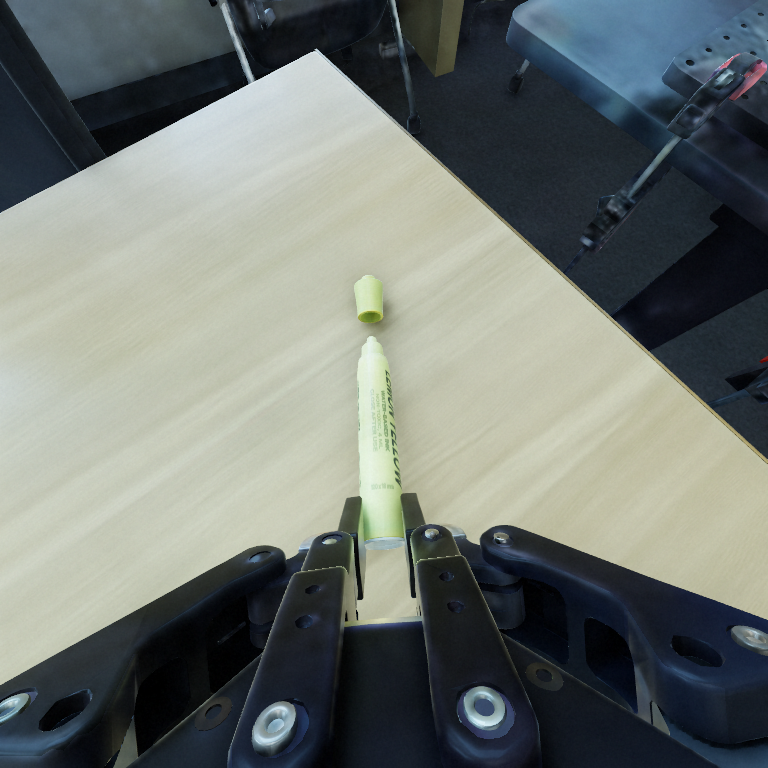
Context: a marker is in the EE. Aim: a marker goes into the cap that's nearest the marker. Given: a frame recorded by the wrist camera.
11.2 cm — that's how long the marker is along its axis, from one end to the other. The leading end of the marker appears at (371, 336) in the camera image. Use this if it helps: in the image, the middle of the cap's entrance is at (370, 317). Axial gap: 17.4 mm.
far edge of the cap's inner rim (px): (370, 322)
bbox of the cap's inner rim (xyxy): [360, 312, 380, 322]
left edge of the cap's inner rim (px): (360, 317)
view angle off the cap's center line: 62°
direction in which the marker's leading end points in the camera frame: [-0.07, -0.80, 0.59]
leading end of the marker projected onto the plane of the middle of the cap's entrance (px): (369, 310)
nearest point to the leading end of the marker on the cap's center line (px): (372, 343)

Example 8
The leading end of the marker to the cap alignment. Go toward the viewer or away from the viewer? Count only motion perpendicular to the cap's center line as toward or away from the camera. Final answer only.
away

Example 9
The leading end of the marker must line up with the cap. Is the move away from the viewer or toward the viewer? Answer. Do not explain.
away

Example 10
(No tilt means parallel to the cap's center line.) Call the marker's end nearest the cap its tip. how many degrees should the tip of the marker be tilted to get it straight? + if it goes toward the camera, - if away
+19°
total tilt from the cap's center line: 19°
